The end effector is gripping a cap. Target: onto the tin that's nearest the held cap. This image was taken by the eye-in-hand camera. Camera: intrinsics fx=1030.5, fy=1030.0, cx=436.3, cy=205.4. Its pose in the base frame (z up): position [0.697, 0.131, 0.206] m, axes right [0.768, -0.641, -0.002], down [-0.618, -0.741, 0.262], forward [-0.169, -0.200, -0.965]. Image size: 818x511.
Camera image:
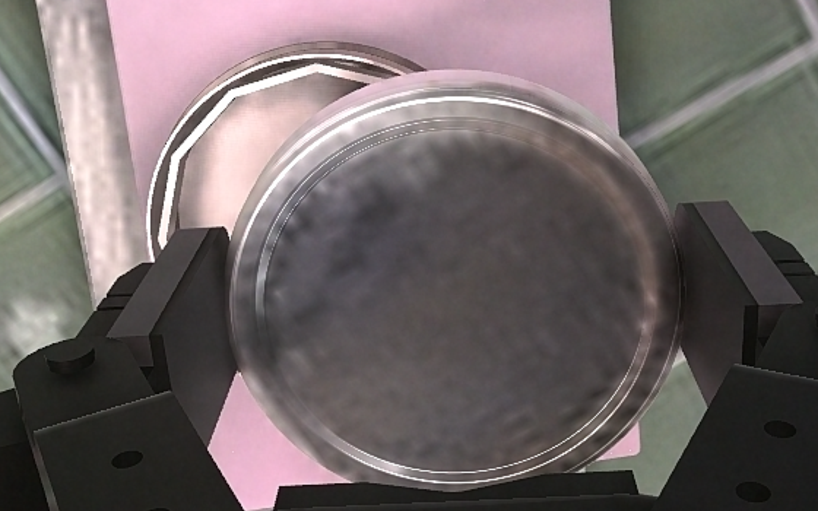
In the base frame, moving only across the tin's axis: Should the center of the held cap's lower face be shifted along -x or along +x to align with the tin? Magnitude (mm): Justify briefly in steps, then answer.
Move right ≈ -21.7 mm, along [0.65, -0.76, 0.00]
Move to the far side ≈ 3.8 mm, along [-0.76, -0.65, 0.00]
x: -21.7 × 0.65 + 3.8 × -0.76 = -17.0 mm
So: -x, 17.0 mm
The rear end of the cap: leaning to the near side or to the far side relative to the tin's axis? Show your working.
If it were straight, the cap would be seen about 20° from end-on
It's seen about 25° from end-on
Its rear end leans 25 - 20 = 5° to the far side, so its leading end points to the near side
So: Far side
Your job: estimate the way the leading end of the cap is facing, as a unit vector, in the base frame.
[0.06, 0.06, -1.00]
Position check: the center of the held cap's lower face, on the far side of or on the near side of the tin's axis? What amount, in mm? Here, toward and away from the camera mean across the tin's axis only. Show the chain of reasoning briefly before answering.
Leading end at [454, 286], tin at [327, 234]
Gap along the axis ≈ 27.6 mm
Pushed straight on, it lands at [451, 233]
Its miss has a component of 20.4 px to the near side
Scale that way ≈ 5.41 px/mm
Offset = 20.4 / 5.41 = 3.8 mm
So: Near side, 3.8 mm
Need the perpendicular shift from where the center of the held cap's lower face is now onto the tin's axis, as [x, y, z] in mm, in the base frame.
[-17.0, 13.9, 0.0]
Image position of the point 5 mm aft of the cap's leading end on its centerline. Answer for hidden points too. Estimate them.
[454, 300]
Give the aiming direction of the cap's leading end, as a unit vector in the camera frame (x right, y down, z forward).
[0.01, -0.34, 0.94]
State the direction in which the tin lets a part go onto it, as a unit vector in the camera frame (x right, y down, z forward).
[0.00, -0.26, 0.97]
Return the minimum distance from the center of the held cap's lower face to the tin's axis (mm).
22.0 mm
